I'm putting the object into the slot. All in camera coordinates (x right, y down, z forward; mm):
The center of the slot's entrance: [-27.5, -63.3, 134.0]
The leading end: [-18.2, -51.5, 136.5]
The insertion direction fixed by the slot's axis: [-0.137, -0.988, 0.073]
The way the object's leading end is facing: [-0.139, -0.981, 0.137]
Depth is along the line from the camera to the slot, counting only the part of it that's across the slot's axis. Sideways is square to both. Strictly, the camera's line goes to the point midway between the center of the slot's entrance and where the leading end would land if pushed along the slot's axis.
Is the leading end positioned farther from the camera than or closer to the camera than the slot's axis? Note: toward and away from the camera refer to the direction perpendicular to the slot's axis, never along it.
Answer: farther
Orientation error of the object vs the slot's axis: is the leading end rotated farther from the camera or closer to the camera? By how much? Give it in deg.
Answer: farther, 4 degrees
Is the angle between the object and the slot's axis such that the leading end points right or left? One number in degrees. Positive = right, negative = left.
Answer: 0
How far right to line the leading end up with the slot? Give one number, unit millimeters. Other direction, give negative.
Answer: -7.9
